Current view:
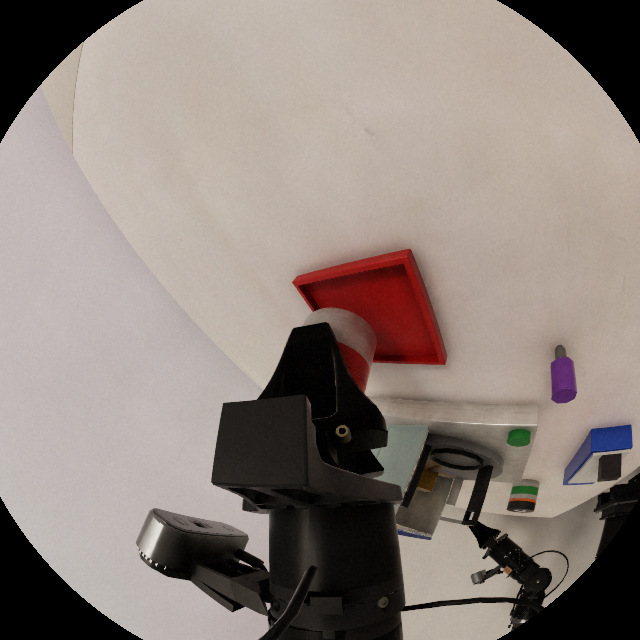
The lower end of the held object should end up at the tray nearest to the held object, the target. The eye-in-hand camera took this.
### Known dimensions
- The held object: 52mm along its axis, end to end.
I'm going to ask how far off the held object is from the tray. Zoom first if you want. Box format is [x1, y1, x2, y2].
[200, 140, 470, 410]
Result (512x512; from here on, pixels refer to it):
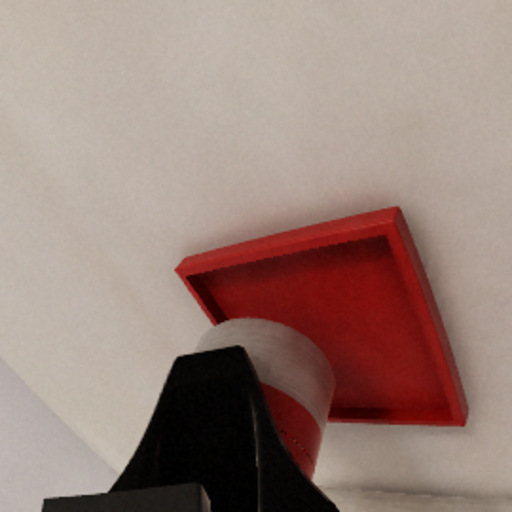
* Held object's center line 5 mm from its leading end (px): [261, 378]

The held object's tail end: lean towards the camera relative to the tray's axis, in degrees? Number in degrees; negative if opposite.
5
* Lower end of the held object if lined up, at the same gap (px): [307, 376]
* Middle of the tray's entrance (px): [321, 348]
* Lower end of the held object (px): [265, 367]

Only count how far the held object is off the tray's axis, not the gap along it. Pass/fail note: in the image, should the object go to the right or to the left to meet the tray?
To the right

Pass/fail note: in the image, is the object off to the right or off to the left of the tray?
Off to the left
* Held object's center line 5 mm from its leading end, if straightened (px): [259, 377]
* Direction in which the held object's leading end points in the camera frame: [0.31, -0.70, 0.64]

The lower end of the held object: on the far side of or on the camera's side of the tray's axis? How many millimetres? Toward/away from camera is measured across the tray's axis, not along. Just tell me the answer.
8.0 mm to the far side

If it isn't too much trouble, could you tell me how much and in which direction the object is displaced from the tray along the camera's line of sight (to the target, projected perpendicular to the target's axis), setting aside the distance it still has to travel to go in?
8.0 mm away from the camera
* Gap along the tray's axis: 13.9 mm
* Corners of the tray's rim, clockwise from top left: [184, 276], [386, 233], [455, 421], [281, 416]
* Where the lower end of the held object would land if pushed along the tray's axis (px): [280, 341]
